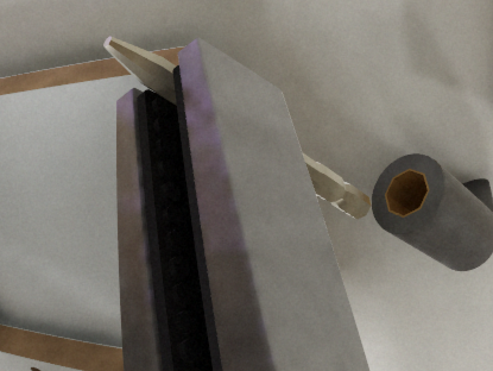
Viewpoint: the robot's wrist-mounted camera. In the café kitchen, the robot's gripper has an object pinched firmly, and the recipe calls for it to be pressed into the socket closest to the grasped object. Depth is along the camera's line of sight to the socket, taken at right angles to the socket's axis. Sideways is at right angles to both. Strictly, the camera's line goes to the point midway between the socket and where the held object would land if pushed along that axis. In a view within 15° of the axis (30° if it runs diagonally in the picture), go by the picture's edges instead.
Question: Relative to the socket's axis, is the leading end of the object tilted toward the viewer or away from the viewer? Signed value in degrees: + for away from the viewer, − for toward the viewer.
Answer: 4
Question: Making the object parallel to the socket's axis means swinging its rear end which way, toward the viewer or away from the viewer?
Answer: away
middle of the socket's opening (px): (406,192)
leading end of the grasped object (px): (359,206)
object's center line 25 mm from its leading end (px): (297,165)
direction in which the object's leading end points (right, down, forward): [0.67, 0.41, 0.62]
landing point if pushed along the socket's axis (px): (388,223)
